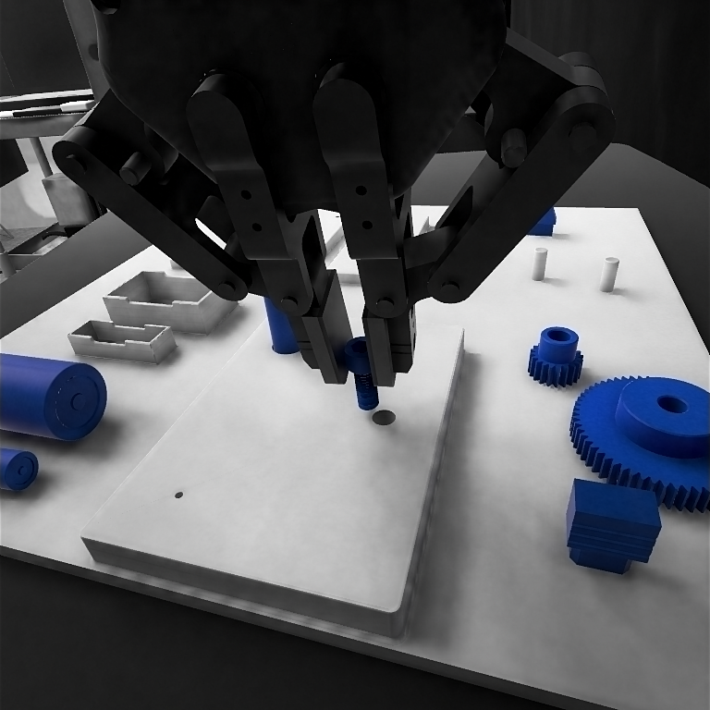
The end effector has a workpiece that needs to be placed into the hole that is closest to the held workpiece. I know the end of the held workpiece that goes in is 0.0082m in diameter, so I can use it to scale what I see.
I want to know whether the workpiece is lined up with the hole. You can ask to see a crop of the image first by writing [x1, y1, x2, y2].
[310, 320, 420, 430]
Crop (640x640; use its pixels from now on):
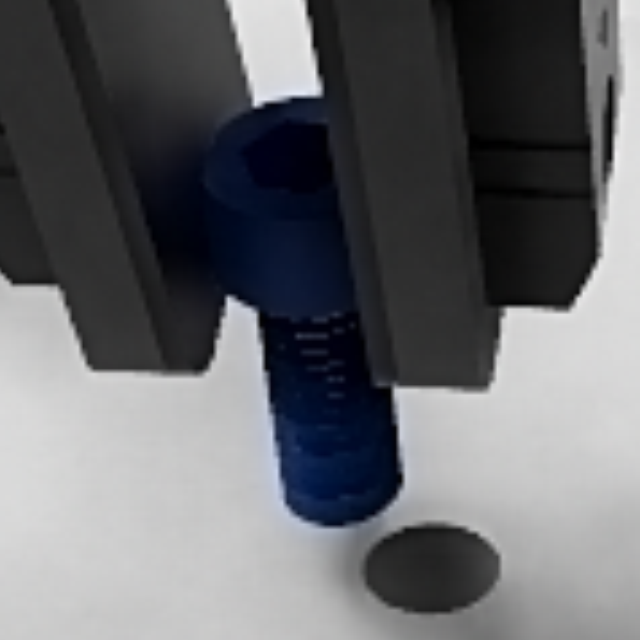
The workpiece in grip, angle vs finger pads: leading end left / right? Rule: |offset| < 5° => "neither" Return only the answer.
neither
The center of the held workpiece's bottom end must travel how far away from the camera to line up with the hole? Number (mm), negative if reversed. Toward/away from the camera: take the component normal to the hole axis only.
-3.8
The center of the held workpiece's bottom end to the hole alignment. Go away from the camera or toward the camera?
Toward
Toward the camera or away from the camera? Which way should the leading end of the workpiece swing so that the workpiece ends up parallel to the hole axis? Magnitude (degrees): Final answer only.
Toward, 4.8°
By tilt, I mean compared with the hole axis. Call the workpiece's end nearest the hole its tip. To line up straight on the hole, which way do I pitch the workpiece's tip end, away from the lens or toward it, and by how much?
Toward the lens, 4.8°
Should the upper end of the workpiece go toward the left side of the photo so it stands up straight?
No
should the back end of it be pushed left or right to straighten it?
right
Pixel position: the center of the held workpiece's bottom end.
(342, 486)
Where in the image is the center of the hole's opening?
(432, 566)
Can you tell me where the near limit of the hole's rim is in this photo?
(436, 611)
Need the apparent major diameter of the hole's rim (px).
134 px
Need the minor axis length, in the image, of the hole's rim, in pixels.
88 px
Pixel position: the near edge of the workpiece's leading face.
(345, 530)
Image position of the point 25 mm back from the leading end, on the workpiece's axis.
(305, 195)
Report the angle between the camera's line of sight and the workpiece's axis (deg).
46.4°
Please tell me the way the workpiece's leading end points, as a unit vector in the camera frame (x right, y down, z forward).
[0.11, 0.78, 0.61]
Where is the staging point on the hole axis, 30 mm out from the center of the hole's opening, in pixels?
(409, 192)
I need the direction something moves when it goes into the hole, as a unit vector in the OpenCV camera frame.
[0.08, 0.83, 0.55]
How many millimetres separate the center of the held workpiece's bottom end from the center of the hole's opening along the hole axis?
4.3 mm
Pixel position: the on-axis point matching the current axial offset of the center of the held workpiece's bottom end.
(429, 517)
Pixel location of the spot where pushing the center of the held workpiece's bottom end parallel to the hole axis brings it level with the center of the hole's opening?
(346, 535)
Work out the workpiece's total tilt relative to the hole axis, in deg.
5.2°
